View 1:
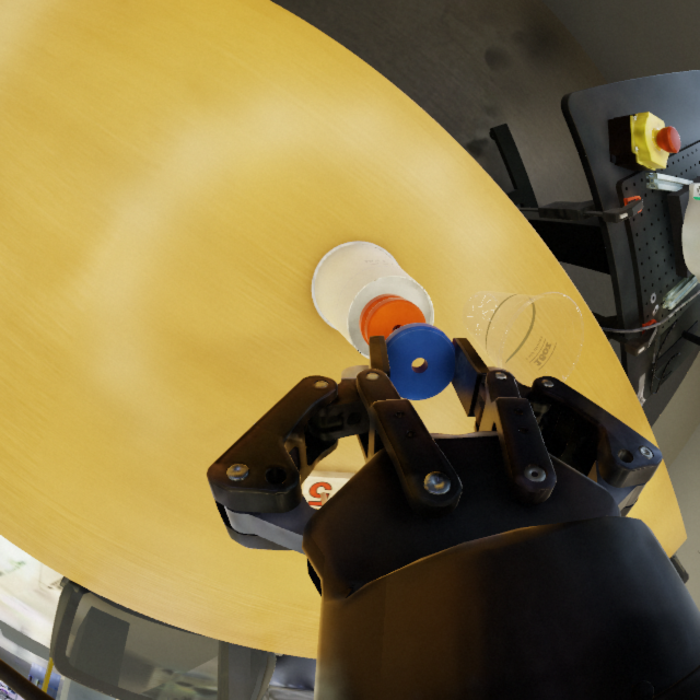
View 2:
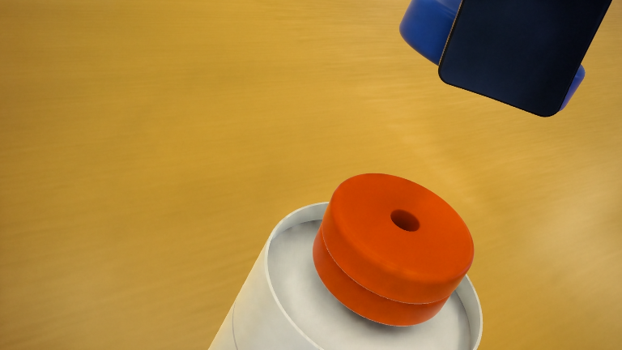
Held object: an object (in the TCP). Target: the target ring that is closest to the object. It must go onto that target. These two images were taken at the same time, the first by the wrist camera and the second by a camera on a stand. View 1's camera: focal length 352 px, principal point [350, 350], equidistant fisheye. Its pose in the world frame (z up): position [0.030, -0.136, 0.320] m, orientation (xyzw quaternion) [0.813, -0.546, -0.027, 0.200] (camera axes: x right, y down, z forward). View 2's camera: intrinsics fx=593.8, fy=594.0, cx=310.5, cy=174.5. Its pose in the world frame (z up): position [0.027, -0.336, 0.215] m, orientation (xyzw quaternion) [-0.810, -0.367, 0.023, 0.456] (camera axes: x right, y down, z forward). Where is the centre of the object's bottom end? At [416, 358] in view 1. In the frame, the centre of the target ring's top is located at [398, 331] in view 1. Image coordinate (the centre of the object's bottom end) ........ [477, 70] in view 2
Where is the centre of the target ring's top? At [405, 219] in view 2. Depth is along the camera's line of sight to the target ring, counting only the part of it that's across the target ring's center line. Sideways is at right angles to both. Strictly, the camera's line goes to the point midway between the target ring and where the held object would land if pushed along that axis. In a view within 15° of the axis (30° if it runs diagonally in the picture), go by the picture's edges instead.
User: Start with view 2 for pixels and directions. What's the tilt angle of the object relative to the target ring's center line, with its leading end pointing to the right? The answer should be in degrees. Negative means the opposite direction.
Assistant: -1
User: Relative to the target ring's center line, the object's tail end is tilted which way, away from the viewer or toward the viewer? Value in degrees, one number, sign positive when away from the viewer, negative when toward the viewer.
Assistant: 11
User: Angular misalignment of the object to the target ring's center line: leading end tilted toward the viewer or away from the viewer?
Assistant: toward
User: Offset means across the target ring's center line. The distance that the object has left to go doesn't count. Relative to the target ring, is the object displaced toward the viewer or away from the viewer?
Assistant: Away from the viewer
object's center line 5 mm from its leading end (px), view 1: [418, 362]
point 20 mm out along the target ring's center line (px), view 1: [409, 342]
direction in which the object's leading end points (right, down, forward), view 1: [0.01, -0.31, 0.95]
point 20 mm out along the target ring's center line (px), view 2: [440, 155]
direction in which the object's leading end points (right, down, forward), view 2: [-0.38, 0.82, 0.42]
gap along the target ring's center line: 40 mm
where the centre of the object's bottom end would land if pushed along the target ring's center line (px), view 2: [402, 209]
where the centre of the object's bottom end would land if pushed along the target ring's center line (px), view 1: [393, 333]
